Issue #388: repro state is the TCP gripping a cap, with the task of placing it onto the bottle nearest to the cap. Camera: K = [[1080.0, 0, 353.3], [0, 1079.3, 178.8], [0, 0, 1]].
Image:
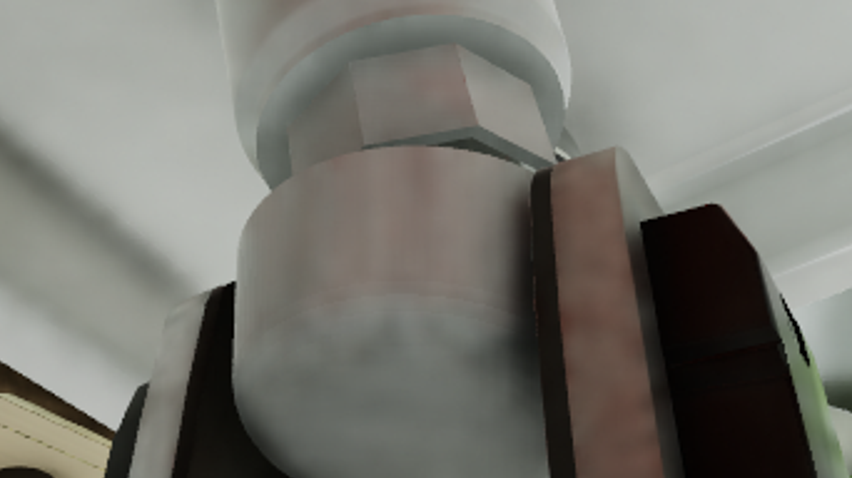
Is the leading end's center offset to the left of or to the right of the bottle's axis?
left
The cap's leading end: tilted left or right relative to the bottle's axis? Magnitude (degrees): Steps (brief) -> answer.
Leading end at (421, 280)
10 mm back along its center line: (416, 376)
If it were straight, that would be at (441, 378)
The difference has a component of 23.8 px left
At about 12.44 px/mm, that's 23.8 / 12.44 = 1.9 mm
Its back end leans asin(1.9 / 10) = 11° that way, so its leading end points right
=> 11° right
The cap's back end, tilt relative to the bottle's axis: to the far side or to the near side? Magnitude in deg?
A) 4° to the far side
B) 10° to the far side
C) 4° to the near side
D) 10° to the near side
C
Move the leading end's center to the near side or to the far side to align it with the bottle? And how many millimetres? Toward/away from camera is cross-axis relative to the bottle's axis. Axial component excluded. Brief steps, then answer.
Leading end at (421, 280), bottle at (431, 224)
Gap along the axis ≈ 9.8 mm
Pushed straight on, it lands at (403, 197)
Its miss has a component of 32.2 px to the near side
Scale that way ≈ 6.85 px/mm
Offset = 32.2 / 6.85 = 4.7 mm
=> 4.7 mm to the far side
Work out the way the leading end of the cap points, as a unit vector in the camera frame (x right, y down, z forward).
[0.08, -0.71, 0.70]
